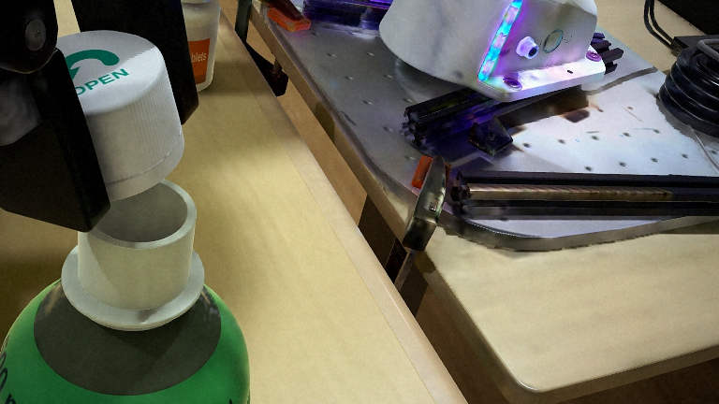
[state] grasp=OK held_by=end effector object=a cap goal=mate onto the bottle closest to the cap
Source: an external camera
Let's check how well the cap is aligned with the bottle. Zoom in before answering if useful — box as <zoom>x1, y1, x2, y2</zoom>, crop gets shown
<zoom>0, 40, 310, 350</zoom>
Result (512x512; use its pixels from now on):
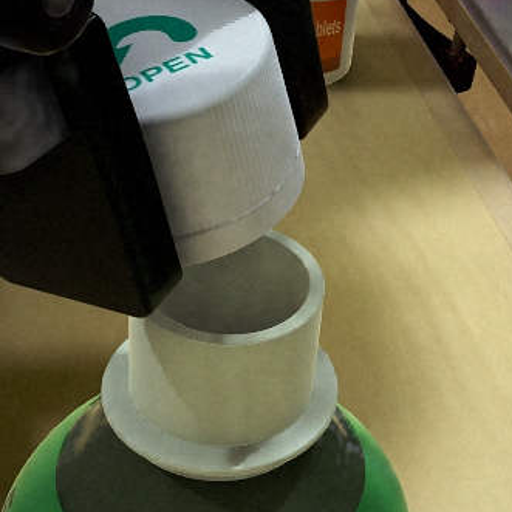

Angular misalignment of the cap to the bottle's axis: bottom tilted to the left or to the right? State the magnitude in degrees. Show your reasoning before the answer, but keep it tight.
Bottom at x=181, y=187
20 mm back along its center line: x=141, y=52
If it were straight, that would be at x=184, y=49
The difference has a component of 43.6 px to the left
At about 9.16 px/mm, that's 43.6 / 9.16 = 4.8 mm
Its tail end leans asin(4.8 / 20) = 14° that way, so its bottom points to the right
Answer: Right, 14°
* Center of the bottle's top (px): x=228, y=279
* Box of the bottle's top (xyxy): [128, 219, 324, 344]
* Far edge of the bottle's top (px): x=230, y=219
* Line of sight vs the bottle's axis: 49°
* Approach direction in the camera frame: [-0.22, 0.76, 0.62]
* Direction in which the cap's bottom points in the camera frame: [0.01, 0.73, 0.69]
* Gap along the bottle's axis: 14.3 mm
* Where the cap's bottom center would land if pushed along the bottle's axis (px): x=179, y=273
